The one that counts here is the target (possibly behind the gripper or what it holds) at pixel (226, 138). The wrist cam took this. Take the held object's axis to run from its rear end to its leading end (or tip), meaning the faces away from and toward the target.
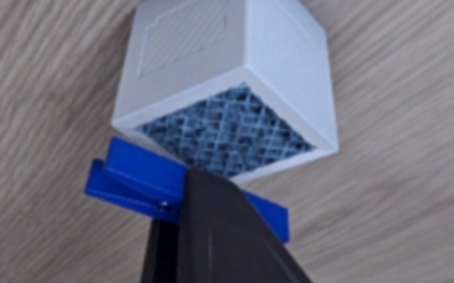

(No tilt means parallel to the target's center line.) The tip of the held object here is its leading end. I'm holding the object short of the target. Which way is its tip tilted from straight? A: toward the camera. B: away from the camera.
B
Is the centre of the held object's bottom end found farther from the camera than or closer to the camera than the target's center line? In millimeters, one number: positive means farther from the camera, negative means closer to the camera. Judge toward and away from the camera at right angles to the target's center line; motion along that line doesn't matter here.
0
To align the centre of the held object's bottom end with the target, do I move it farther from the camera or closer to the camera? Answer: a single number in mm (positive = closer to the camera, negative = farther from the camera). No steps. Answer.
0
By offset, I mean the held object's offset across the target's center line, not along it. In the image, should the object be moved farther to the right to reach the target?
Yes
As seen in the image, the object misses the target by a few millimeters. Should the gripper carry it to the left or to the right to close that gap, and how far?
To the right, 6 mm
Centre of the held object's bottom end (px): x=195, y=183
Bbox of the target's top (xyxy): [106, 63, 342, 194]
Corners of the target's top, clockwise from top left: x=106, y=124, x=248, y=63, x=342, y=151, x=210, y=194
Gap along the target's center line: 12 mm
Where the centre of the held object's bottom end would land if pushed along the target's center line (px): x=199, y=136
